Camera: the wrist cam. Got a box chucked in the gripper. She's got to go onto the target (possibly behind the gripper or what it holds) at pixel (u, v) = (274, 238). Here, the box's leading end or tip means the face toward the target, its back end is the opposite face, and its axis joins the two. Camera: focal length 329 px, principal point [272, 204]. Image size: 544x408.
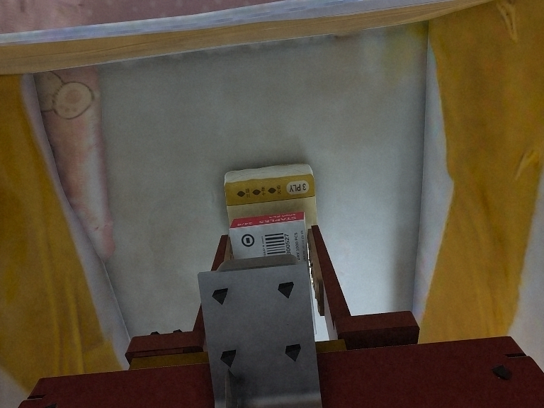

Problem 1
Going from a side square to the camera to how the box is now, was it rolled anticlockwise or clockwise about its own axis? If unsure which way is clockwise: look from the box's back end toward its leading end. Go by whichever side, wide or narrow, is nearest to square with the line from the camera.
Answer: anticlockwise
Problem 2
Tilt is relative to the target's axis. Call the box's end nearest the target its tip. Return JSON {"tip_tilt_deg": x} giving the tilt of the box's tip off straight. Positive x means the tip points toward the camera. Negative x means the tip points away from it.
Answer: {"tip_tilt_deg": -3.6}
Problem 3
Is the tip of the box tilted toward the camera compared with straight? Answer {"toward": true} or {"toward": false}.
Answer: {"toward": false}
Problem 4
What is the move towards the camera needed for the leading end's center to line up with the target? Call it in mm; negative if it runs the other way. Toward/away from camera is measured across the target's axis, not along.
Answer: 10.6
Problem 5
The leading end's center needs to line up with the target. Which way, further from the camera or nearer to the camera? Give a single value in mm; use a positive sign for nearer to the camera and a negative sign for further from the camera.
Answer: 10.6
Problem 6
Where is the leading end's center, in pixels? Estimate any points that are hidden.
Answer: [275, 270]
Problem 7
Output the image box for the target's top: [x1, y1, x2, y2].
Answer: [226, 179, 318, 287]
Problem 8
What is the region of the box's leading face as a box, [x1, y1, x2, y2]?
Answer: [232, 210, 313, 324]
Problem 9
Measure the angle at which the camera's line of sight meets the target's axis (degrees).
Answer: 28.5
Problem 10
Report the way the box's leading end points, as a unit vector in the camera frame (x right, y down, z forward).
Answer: [0.01, -0.32, 0.95]
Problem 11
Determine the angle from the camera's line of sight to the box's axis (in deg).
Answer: 30.4
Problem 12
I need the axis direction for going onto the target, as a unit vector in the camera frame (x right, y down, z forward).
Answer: [-0.01, -0.38, 0.92]
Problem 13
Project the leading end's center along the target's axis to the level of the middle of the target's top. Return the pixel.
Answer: [274, 253]
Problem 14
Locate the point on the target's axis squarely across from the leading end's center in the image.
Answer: [274, 254]
